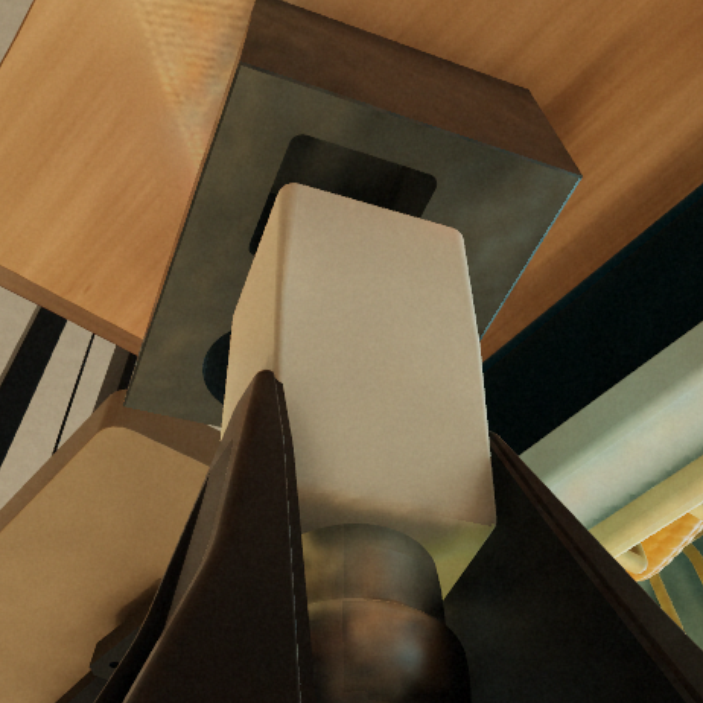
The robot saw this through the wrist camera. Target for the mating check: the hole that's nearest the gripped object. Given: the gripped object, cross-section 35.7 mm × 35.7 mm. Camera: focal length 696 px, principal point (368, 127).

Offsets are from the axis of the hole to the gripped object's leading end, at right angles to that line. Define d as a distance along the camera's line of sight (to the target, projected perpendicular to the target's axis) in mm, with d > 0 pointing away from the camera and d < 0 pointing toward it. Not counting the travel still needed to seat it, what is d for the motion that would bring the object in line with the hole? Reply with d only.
11.7

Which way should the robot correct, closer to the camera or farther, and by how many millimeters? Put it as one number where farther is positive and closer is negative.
+11.7 mm

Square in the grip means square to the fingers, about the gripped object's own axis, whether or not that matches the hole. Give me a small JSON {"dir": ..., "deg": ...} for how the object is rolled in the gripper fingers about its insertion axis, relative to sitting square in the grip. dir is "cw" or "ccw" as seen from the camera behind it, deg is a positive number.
{"dir": "ccw", "deg": 2.4}

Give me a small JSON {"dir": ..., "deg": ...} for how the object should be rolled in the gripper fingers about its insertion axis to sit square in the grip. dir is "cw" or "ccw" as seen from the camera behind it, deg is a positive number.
{"dir": "cw", "deg": 2.4}

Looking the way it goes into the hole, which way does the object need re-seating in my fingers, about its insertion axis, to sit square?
Clockwise

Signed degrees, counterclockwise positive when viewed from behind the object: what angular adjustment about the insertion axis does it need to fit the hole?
-1.6
